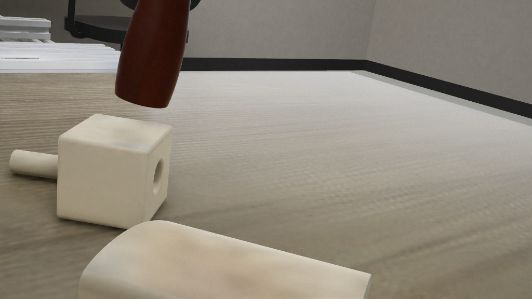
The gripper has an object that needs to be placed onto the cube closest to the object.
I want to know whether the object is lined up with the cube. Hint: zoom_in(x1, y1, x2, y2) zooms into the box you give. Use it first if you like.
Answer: zoom_in(0, 0, 280, 280)
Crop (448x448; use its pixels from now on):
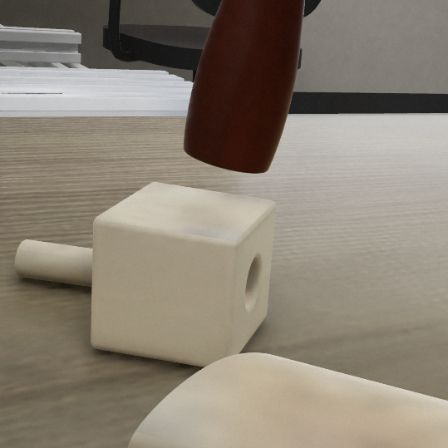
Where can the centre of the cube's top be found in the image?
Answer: (191, 206)
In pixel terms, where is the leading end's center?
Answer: (225, 161)
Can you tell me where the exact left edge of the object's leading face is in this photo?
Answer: (181, 150)
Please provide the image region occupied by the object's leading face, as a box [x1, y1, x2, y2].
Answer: [181, 147, 268, 175]
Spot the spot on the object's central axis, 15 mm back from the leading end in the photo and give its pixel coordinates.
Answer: (243, 88)
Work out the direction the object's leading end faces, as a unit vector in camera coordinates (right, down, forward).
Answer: [-0.28, 0.93, 0.22]
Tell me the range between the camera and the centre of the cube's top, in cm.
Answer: 20.2 cm
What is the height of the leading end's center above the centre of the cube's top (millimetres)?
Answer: 11
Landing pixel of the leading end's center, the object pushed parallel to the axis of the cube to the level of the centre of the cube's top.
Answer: (221, 215)
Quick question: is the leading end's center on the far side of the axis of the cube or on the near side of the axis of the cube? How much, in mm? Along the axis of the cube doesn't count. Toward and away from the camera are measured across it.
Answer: 5 mm to the near side
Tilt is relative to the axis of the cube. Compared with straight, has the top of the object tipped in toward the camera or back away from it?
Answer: It has tipped 2 degrees back away from the camera.
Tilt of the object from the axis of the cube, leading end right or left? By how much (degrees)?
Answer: 10° left
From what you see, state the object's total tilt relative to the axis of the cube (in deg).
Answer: 10
